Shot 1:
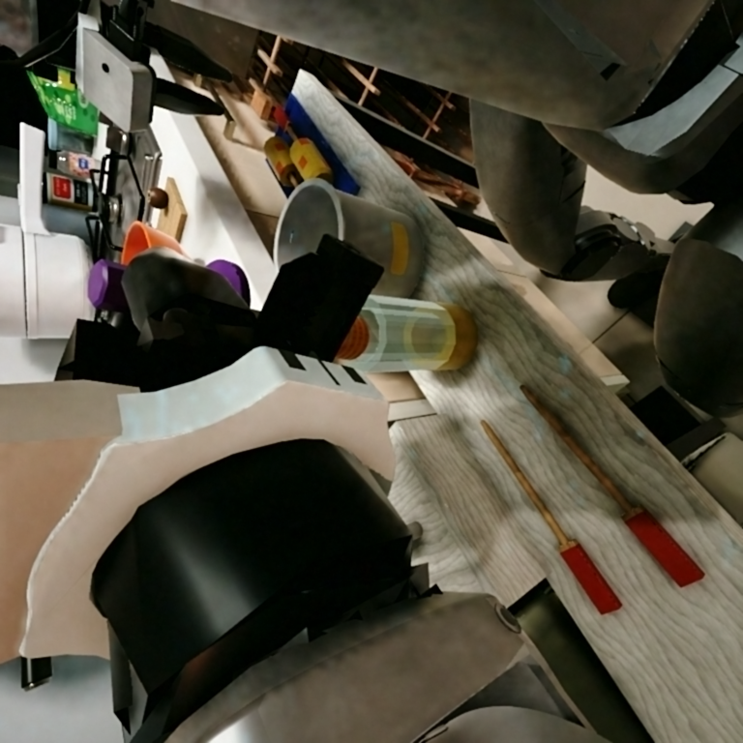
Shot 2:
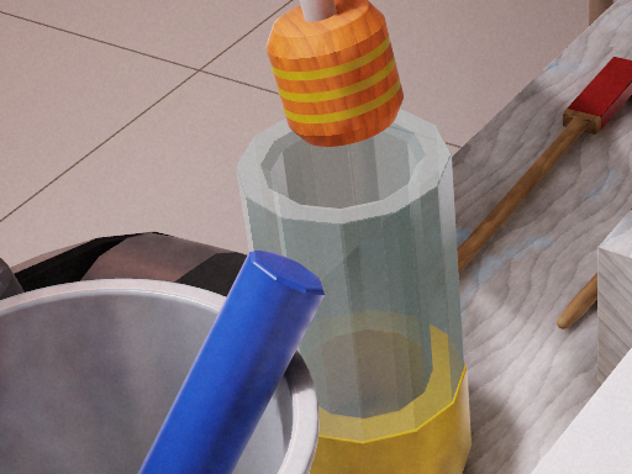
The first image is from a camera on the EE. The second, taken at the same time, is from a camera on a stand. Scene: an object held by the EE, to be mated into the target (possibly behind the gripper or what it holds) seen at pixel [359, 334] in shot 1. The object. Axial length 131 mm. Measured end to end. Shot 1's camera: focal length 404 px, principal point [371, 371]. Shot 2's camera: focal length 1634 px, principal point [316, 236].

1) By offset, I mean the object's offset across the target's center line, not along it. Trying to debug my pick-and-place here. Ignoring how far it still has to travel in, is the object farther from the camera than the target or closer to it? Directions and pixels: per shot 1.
Closer

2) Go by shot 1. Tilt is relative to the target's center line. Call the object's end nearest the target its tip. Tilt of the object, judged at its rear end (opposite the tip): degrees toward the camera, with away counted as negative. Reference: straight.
10°

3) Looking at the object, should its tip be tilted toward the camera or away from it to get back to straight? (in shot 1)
toward

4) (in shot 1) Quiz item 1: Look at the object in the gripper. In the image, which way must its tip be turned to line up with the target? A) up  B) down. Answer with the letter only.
A

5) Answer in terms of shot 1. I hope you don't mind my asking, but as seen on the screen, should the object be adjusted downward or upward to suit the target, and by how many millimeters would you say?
Upward, 2.7 mm

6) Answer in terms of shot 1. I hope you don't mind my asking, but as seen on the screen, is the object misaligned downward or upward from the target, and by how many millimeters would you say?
Downward, 2.7 mm

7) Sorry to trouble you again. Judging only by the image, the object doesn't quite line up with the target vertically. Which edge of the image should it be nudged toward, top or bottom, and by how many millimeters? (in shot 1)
Top, 2.7 mm
